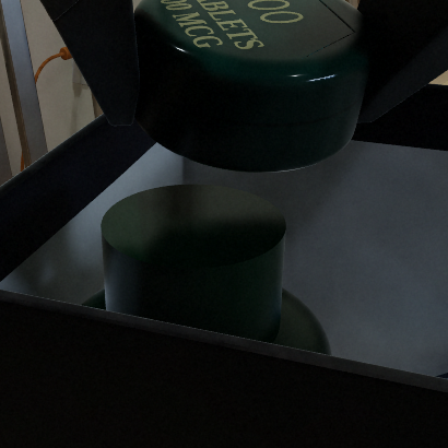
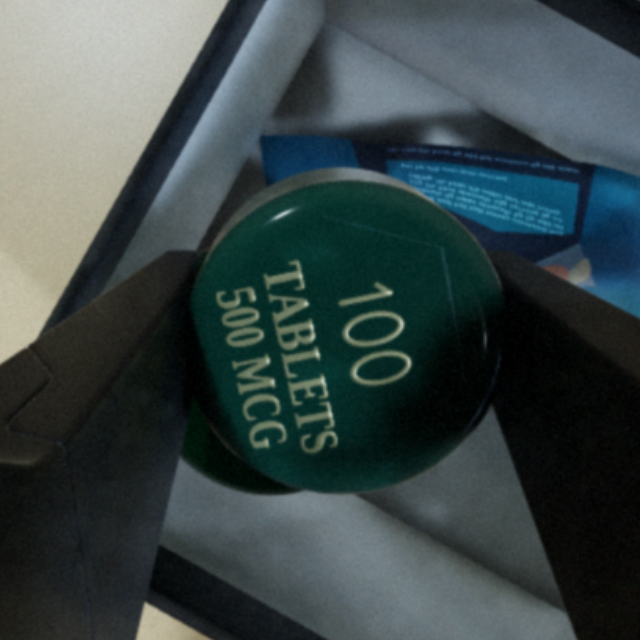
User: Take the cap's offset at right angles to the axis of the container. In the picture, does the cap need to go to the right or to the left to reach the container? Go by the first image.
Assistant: It needs to go to the left.
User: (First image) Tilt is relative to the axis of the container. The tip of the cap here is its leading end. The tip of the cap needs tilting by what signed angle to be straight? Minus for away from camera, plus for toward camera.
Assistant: +10°
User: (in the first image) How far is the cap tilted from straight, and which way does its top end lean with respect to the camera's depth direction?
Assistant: 10 degrees, top end toward the camera
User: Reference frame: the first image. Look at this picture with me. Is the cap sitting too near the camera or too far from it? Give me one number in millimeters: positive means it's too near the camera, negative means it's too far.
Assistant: -17 mm
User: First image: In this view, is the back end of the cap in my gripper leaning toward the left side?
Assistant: No
